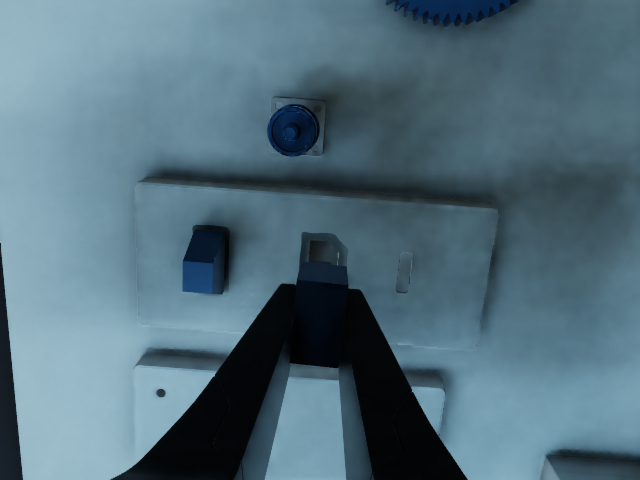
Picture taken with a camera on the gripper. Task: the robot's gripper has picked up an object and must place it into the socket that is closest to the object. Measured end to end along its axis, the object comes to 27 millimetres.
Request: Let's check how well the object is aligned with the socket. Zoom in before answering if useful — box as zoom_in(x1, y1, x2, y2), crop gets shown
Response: zoom_in(230, 200, 410, 380)
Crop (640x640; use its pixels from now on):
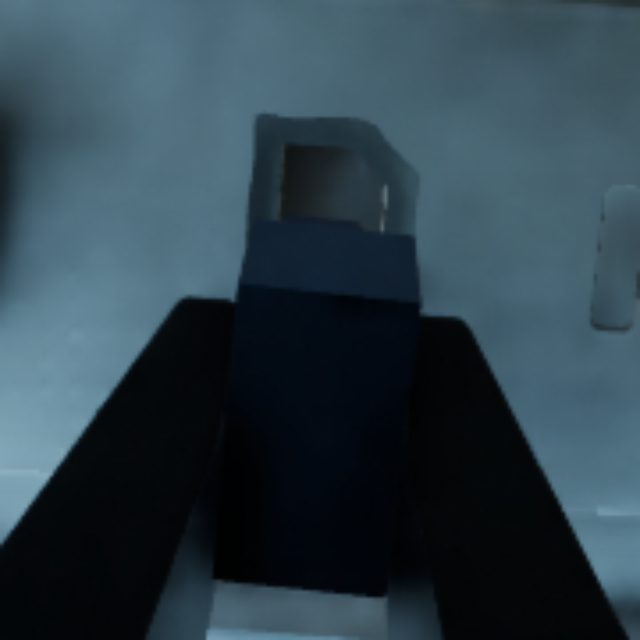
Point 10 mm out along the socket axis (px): [327, 278]
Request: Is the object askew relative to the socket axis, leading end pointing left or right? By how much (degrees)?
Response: 0°
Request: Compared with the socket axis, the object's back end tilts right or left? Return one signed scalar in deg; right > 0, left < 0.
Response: 0
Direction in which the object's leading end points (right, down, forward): [0.03, -0.22, 0.98]
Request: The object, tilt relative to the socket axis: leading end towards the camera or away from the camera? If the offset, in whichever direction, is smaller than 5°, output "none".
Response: none
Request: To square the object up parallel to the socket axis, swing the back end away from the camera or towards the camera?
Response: Away
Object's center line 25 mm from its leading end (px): [313, 433]
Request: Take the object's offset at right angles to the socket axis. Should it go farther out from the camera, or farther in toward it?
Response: Farther out from the camera, 1.8 mm.
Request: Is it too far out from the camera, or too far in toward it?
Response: Too far in toward the camera, 1.8 mm.
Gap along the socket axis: 24.5 mm
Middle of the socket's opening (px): [329, 242]
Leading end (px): [322, 317]
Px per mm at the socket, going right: 10.8
